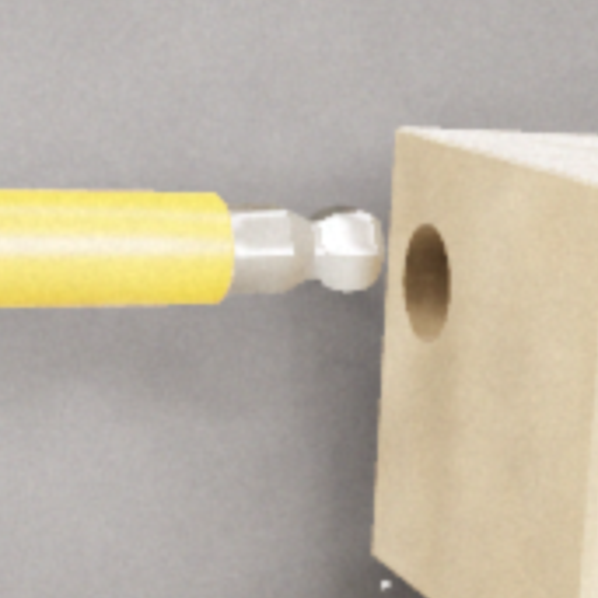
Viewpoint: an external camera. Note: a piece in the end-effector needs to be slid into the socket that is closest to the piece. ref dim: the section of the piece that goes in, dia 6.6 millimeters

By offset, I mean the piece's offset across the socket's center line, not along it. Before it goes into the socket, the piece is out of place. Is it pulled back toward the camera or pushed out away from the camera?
Pulled back
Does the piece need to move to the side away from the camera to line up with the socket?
Yes
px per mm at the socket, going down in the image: 13.1
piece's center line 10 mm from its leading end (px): (238, 248)
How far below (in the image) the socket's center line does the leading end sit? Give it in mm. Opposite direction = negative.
-2.6
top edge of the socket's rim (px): (425, 222)
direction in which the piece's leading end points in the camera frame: [0.83, -0.03, 0.56]
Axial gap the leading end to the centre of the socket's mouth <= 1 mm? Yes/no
no
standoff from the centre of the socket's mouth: 5.8 mm
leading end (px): (373, 247)
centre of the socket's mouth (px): (426, 283)
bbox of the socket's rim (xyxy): [403, 223, 450, 343]
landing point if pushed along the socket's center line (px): (446, 248)
